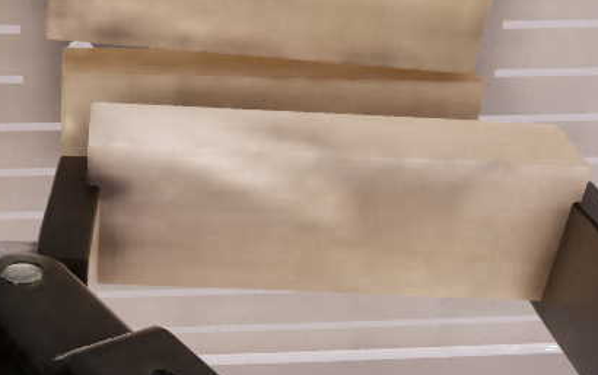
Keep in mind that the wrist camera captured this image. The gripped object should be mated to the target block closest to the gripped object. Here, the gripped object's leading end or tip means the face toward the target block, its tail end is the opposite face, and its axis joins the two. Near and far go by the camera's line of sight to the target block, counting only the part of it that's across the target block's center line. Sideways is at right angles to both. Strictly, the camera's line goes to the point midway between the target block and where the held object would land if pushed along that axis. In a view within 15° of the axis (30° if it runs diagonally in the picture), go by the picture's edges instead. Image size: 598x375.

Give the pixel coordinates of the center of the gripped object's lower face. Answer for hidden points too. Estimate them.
[315, 180]
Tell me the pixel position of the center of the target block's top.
[270, 146]
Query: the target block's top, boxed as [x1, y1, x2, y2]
[60, 72, 487, 213]
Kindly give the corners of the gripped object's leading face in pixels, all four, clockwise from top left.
[91, 100], [556, 122], [517, 252], [86, 234]
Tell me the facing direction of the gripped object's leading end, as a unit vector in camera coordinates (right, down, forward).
[-0.02, -0.51, 0.86]
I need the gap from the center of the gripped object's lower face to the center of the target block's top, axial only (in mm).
15.2
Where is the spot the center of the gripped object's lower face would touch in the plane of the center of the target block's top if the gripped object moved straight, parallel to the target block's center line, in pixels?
[297, 143]
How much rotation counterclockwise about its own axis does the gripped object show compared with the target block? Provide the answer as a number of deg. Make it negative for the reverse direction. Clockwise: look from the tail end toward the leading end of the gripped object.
-0.5
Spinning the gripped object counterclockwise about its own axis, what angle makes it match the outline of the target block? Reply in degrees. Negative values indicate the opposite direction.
0.5
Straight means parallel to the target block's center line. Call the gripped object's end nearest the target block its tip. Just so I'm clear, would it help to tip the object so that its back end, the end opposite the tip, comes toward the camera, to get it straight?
Yes
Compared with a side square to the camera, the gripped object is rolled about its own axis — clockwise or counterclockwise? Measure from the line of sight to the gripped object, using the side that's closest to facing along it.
Clockwise
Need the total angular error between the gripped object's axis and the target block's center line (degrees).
3.8
